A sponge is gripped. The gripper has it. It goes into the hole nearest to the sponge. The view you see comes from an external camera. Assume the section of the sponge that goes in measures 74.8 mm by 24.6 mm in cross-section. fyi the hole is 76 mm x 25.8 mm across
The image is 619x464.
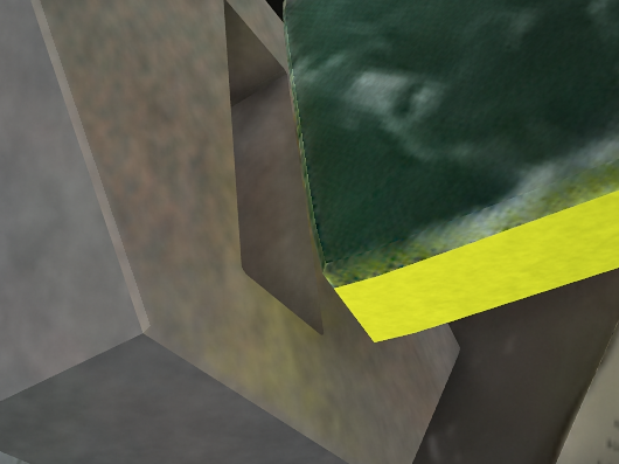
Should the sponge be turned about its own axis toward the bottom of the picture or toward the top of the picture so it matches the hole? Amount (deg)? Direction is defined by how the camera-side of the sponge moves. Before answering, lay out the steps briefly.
Across its leading end, its midline runs from (292, 114) to (344, 195)
Matched to the hole, that would run from (292, 115) to (343, 194)
So it's rolled about 1° toward the top of the picture
Final answer: Down, 1°
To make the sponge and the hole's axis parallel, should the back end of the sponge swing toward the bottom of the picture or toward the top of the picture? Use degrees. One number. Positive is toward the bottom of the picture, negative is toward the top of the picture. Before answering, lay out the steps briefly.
Leading end at (319, 157)
50 mm back along its center line: (587, 44)
If it were straight, that would be at (578, 18)
The difference has a component of 28.0 px toward the bottom of the picture
At about 6.01 px/mm, that's 28.0 / 6.01 = 4.7 mm
Its back end leans asin(4.7 / 50) = 5° that way, so its leading end points toward the top of the picture
Final answer: -5
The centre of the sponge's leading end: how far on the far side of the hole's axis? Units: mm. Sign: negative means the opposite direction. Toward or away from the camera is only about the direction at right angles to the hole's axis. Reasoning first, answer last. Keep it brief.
Leading end at (319, 157), hole at (268, 151)
Gap along the axis ≈ 9.8 mm
Pushed straight in, it lands at (277, 179)
Its miss has a component of 6.0 px to the near side
Scale that way ≈ 1.75 px/mm
Offset = 6.0 / 1.75 = 3.4 mm
Final answer: -3.4
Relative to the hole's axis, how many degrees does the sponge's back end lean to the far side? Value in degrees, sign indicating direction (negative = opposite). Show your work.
If it were straight, the sponge would be seen about 73° from end-on
It's seen about 78° from end-on
Its back end leans 78 - 73 = 5° to the far side, so its leading end points to the near side
Final answer: +5
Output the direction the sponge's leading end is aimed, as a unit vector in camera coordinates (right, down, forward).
[-0.88, 0.33, 0.34]
